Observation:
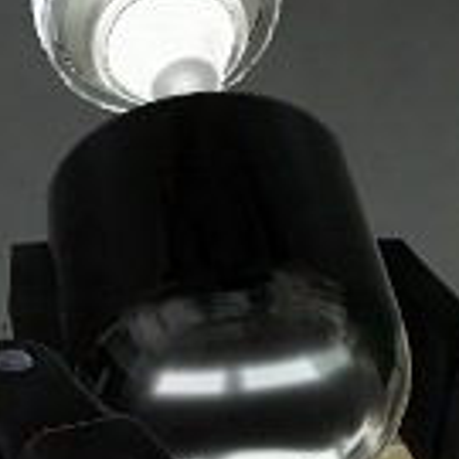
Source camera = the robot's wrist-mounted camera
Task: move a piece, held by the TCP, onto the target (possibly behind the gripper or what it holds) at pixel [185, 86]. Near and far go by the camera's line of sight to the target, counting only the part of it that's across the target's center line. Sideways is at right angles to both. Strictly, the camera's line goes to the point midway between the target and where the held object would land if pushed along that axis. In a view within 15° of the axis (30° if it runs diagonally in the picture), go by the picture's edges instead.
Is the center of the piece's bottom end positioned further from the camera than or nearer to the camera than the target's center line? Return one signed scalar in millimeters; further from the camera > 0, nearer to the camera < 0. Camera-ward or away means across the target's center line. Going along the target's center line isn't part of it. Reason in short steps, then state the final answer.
Leading end at [195, 205], target at [185, 86]
Gap along the axis ≈ 28.5 mm
Pushed straight on, it lands at [165, 108]
Its miss has a component of 14.6 px further from the camera
Scale that way ≈ 4.09 px/mm
Offset = 14.6 / 4.09 = 3.6 mm
Answer: 3.6

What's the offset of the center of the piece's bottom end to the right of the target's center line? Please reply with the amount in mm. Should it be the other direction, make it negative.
-4.8

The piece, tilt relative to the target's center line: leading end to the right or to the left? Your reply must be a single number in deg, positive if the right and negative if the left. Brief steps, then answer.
Leading end at [195, 205]
30 mm back along its center line: [222, 349]
If it were straight, that would be at [237, 337]
The difference has a component of 18.0 px to the left
At about 6.66 px/mm, that's 18.0 / 6.66 = 2.7 mm
Its rear end leans asin(2.7 / 30) = 5° that way, so its leading end points to the right
Answer: 5

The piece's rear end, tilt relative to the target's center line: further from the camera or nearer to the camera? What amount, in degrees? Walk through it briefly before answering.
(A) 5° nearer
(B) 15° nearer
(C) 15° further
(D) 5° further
If it were straight, the piece would be seen about 44° from end-on
It's seen about 49° from end-on
Its rear end leans 49 - 44 = 5° further from the camera, so its leading end points nearer to the camera
Answer: D

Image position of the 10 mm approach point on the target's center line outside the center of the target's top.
[195, 117]

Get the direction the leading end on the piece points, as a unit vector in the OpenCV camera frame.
[-0.02, -0.74, 0.68]

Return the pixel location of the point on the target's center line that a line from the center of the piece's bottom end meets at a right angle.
[218, 182]
